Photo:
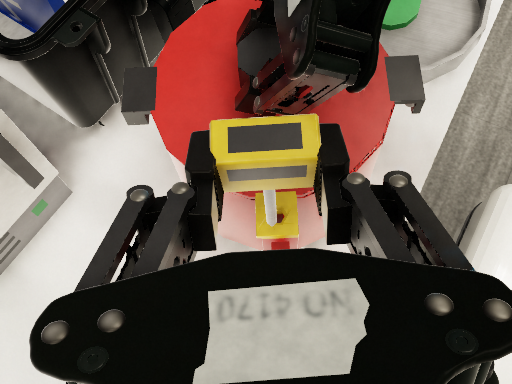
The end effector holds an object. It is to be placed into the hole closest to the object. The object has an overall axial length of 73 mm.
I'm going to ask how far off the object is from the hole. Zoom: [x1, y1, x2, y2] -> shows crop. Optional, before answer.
[220, 190, 330, 300]
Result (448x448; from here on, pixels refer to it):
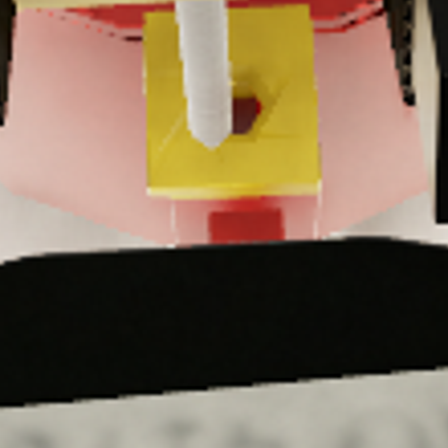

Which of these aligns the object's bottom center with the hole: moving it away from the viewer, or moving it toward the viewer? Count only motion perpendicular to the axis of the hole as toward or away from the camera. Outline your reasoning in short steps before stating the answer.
Bottom at (212, 141), hole at (230, 103)
Gap along the axis ≈ 16.7 mm
Pushed straight in, it lands at (215, 193)
Its miss has a component of 89.6 px toward the viewer
Scale that way ≈ 9.16 px/mm
Offset = 89.6 / 9.16 = 9.8 mm
=> Away

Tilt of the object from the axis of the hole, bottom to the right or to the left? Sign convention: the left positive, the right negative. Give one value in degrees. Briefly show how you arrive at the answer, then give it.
Bottom at (212, 141)
30 mm back along its center line: (202, 26)
If it were straight, that would be at (205, 25)
The difference has a component of 2.9 px to the left
At about 11.95 px/mm, that's 2.9 / 11.95 = 0.2 mm
Its upper end leans asin(0.2 / 30) = 0° that way
=> 0

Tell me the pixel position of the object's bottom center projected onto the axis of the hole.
(228, 45)

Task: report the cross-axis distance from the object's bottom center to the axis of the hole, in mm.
10.0
